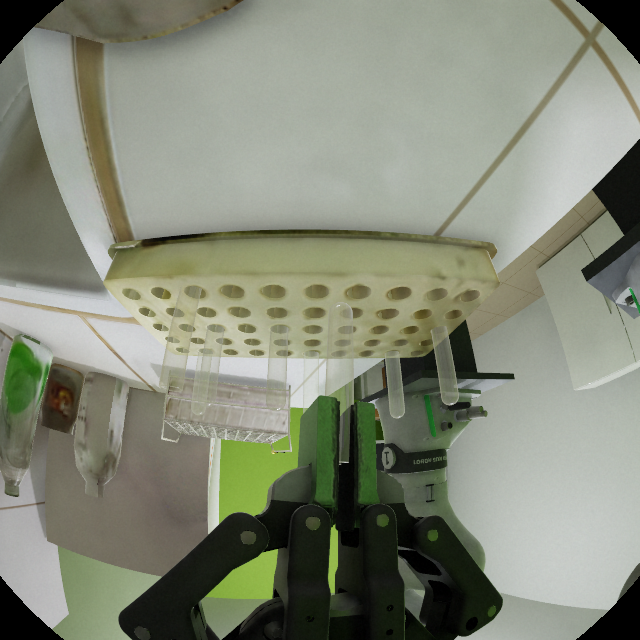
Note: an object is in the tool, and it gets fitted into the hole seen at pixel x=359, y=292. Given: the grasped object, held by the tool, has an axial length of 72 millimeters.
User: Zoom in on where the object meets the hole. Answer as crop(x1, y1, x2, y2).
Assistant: crop(270, 240, 400, 370)
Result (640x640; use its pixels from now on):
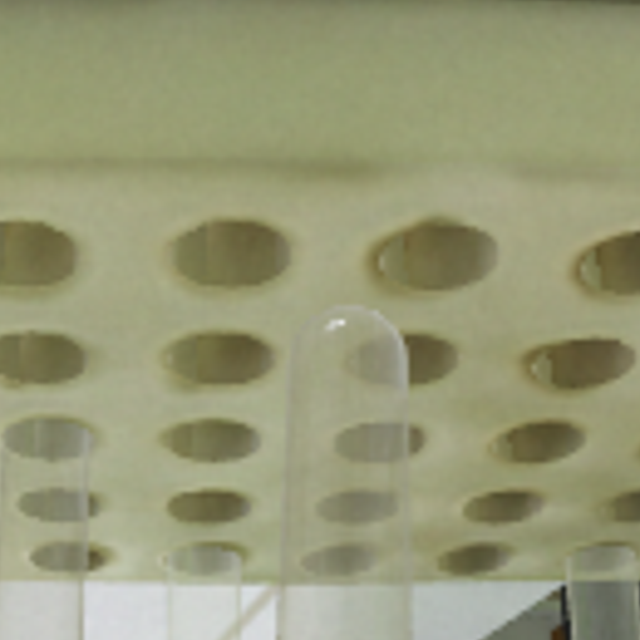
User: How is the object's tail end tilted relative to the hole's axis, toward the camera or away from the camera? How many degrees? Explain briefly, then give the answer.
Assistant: Leading end at [348, 317]
30 mm back along its center line: [345, 598]
If it were straight, that would be at [362, 615]
The difference has a component of 14.8 px toward the camera
At about 3.72 px/mm, that's 14.8 / 3.72 = 4.0 mm
Its tail end leans asin(4.0 / 30) = 8° that way, so its leading end points away from the camera
Final answer: toward, 8°
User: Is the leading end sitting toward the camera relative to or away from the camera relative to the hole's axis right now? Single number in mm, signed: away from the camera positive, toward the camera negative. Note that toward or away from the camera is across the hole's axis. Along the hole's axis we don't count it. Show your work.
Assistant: Leading end at [348, 317], hole at [440, 258]
Gap along the axis ≈ 7.5 mm
Pushed straight in, it lands at [345, 251]
Its miss has a component of 13.4 px toward the camera
Scale that way ≈ 5.44 px/mm
Offset = 13.4 / 5.44 = 2.5 mm
Final answer: -2.5
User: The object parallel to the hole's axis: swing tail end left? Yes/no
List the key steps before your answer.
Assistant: Leading end at [348, 317]
30 mm back along its center line: [345, 598]
If it were straight, that would be at [362, 615]
The difference has a component of 14.3 px left
At about 11.63 px/mm, that's 14.3 / 11.63 = 1.2 mm
Its tail end leans asin(1.2 / 30) = 2° that way, so its leading end points right
Final answer: no
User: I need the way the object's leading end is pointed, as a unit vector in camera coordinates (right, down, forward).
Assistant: [0.05, -0.82, 0.57]
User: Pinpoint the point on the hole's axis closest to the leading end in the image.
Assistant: [446, 323]
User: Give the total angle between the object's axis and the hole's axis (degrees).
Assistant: 8°
